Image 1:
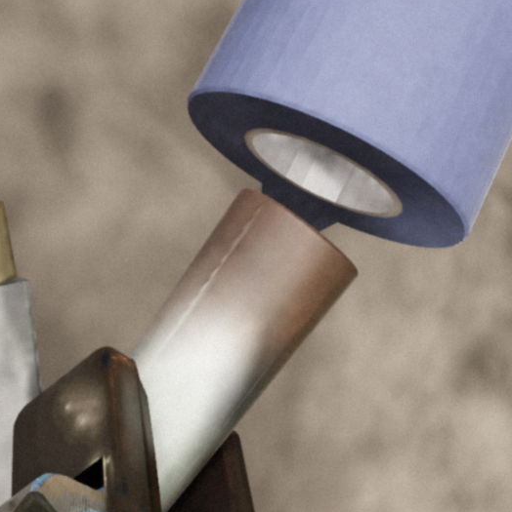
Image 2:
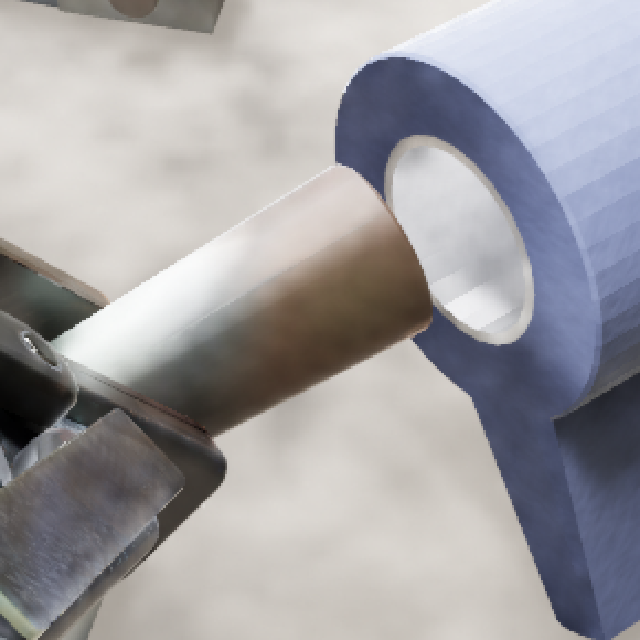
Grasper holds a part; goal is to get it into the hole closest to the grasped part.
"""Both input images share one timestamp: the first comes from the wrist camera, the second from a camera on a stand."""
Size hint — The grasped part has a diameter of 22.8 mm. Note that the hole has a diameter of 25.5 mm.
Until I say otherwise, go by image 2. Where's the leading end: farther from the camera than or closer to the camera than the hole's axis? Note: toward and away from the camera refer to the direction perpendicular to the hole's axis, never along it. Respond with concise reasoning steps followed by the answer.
Image 2: leading end at (382, 245), hole at (456, 240)
Image 1: leading end at (300, 229), hole at (321, 174)
Let g be the gap along the axis, d the offset away from image 2's camera, and s the offset downward in image 2
s ≈ -3.7 mm
In image 2 it looks 8.3 mm out along the axis: 0.86 g + 0.5 d = 8.3
In image 1 it looks 0.9 mm across the axis (right is positive): -0.95 d + 0.32 s = 0.9
Solving: g = 10.9 mm, d = -2.2 mm
Answer: closer
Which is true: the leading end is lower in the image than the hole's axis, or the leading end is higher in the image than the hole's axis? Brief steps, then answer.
Leading end at (382, 245), hole at (456, 240)
Gap along the axis ≈ 10.9 mm
Pushed straight in, it lands at (450, 209)
Its miss has a component of 30.1 px up in the image
Scale that way ≈ 8.07 px/mm
Offset = 30.1 / 8.07 = 3.7 mm
Answer: higher
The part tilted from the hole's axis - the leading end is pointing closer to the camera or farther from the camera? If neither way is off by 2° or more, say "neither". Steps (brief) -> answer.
If it were straight, the part would be seen about 62° from end-on
It's seen about 73° from end-on
Its back end leans 73 - 62 = 11° farther from the camera, so its leading end points closer to the camera
Answer: closer
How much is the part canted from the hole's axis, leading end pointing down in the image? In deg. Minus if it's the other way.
-2
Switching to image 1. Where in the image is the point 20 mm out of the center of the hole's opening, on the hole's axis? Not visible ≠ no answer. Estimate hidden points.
(267, 282)
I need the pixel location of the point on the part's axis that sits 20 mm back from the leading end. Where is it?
(223, 332)
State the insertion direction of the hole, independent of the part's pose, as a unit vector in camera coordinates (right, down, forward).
[0.45, -0.85, 0.26]
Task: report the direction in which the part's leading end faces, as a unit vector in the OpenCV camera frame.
[0.60, -0.78, 0.15]
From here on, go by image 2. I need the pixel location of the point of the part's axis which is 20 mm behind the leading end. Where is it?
(243, 325)
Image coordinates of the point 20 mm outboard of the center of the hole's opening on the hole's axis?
(330, 307)
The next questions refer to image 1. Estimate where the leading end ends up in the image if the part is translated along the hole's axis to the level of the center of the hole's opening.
(330, 170)
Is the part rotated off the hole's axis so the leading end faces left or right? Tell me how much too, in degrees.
10° right
